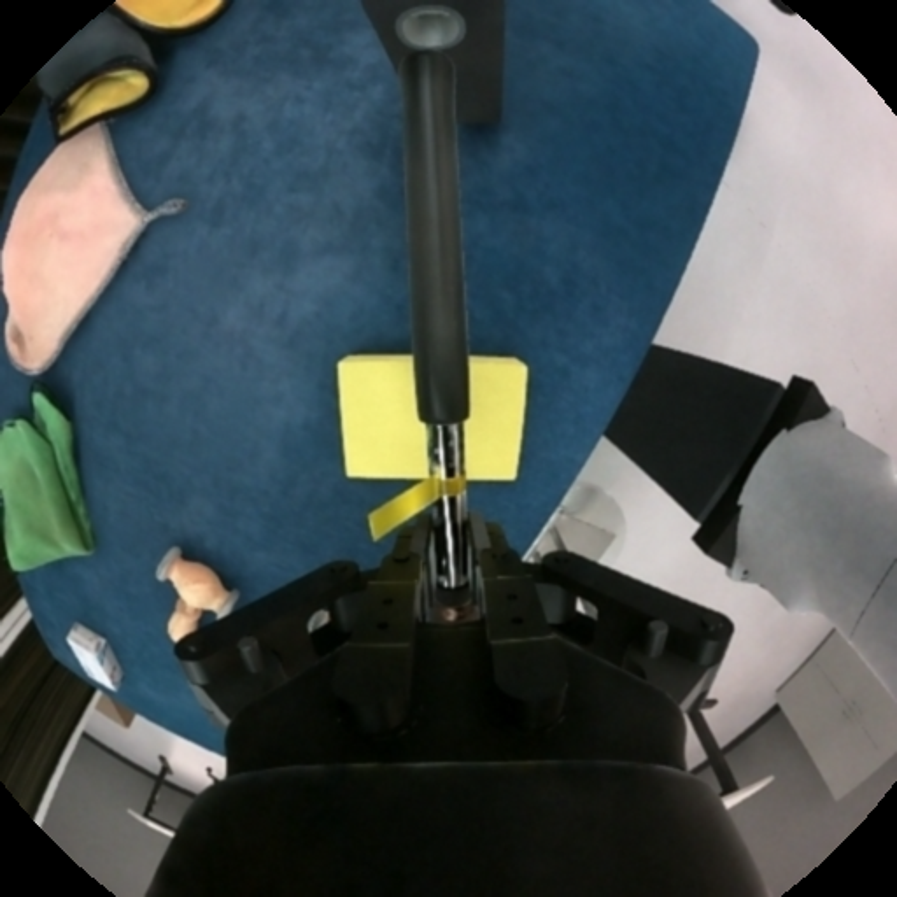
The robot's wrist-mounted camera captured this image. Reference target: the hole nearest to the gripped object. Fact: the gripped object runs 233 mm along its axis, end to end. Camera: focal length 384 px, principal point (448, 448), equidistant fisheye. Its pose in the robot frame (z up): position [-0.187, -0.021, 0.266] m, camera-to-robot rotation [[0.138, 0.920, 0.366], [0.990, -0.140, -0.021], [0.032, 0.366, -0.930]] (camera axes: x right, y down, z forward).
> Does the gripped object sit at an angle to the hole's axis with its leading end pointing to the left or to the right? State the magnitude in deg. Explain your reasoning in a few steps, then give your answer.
Leading end at (426, 65)
50 mm back along its center line: (432, 180)
If it were straight, that would be at (431, 183)
The difference has a component of 1.2 px to the right
At about 3.12 px/mm, that's 1.2 / 3.12 = 0.4 mm
Its rear end leans asin(0.4 / 50) = 0° that way
So: 0 degrees

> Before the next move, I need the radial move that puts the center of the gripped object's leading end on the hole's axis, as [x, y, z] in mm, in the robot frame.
[0.2, 1.9, 0.3]

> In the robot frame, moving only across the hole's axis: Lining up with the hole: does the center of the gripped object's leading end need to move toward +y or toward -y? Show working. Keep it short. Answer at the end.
Move to the right ≈ 1.9 mm, along [0.10, 0.99, 0.01]
Move away from the viewer ≈ -0.3 mm, along [0.00, 0.01, -1.00]
y: 1.9 × 0.99 + -0.3 × 0.01 = 1.9 mm
So: +y

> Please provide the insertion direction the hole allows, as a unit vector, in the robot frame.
[-1.00, 0.10, 0.00]

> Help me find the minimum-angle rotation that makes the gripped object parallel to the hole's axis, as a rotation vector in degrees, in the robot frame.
[0, 3, 0]

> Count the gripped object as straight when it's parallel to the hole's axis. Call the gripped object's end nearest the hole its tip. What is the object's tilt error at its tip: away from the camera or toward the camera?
The tip is off by 3° away from the camera.

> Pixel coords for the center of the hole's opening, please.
(430, 29)

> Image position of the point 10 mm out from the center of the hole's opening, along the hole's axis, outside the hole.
(431, 47)

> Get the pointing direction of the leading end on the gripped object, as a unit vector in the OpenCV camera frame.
[-0.05, -0.95, -0.31]

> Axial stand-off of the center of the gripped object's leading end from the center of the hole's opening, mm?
19.4 mm

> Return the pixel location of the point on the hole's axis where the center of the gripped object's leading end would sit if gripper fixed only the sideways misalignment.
(432, 65)

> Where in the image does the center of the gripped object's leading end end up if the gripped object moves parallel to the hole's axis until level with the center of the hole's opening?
(425, 29)
